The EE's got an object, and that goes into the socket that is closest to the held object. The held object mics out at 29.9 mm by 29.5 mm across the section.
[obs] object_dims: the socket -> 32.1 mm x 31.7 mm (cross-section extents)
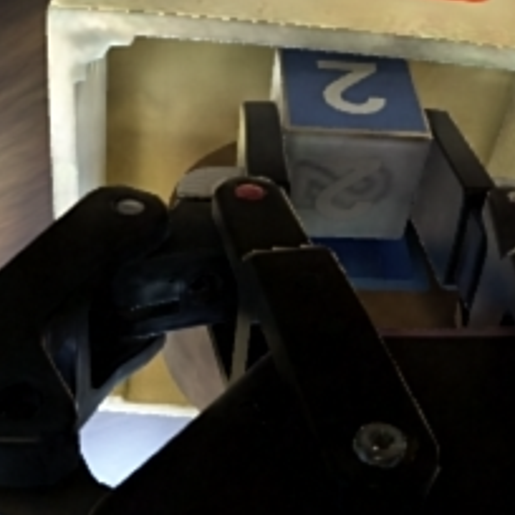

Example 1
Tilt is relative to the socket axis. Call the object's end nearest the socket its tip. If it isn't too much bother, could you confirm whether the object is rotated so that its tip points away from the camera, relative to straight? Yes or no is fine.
Yes

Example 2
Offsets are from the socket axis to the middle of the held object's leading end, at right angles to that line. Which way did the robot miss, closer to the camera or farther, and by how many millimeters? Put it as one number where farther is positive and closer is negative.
+9.4 mm

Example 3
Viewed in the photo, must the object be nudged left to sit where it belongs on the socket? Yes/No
No

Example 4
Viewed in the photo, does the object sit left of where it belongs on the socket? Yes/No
Yes

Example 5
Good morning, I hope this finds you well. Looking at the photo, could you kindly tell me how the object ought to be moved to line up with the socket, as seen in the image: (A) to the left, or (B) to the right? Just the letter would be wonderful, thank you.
B
